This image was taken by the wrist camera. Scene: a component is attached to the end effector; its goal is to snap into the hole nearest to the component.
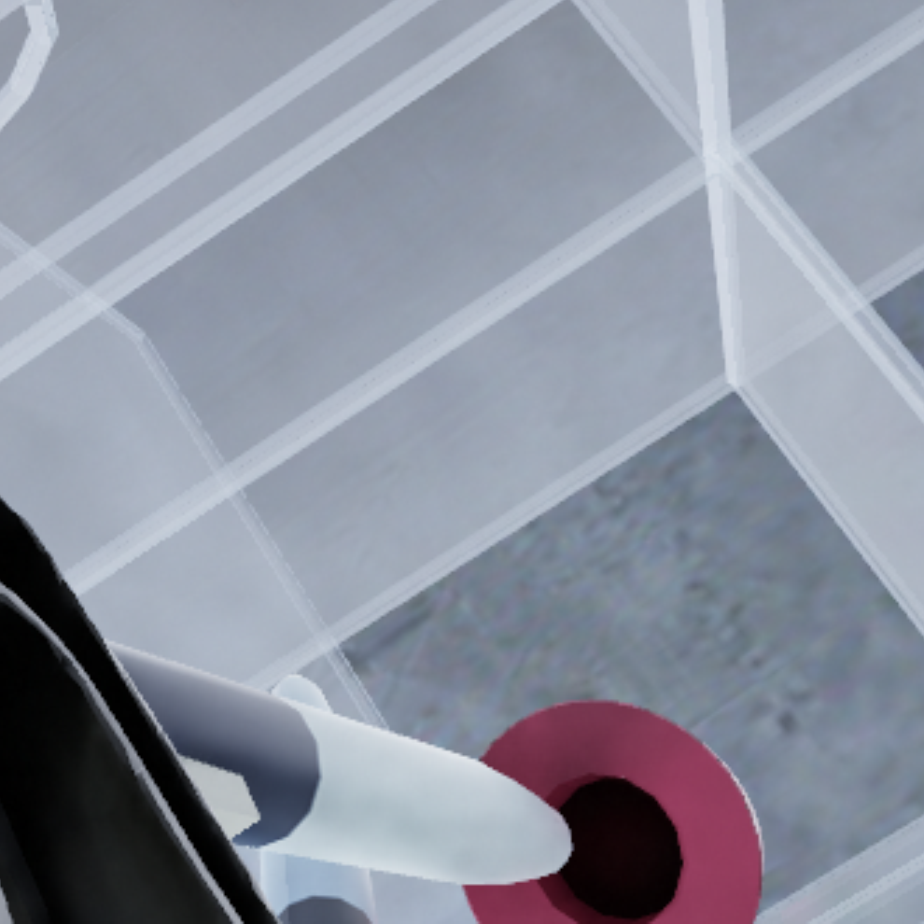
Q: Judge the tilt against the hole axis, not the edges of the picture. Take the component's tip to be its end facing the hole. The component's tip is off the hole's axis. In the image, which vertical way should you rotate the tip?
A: Up
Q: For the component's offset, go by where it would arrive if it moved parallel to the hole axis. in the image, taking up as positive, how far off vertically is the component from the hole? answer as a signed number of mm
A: +0.6 mm
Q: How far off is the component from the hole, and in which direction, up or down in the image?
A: 0.6 mm up
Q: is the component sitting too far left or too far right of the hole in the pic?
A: too far left
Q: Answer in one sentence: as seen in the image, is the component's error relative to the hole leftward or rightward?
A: Its error is leftward.
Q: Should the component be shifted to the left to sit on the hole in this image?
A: No
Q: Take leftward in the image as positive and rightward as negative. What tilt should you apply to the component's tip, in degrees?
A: 11.1°
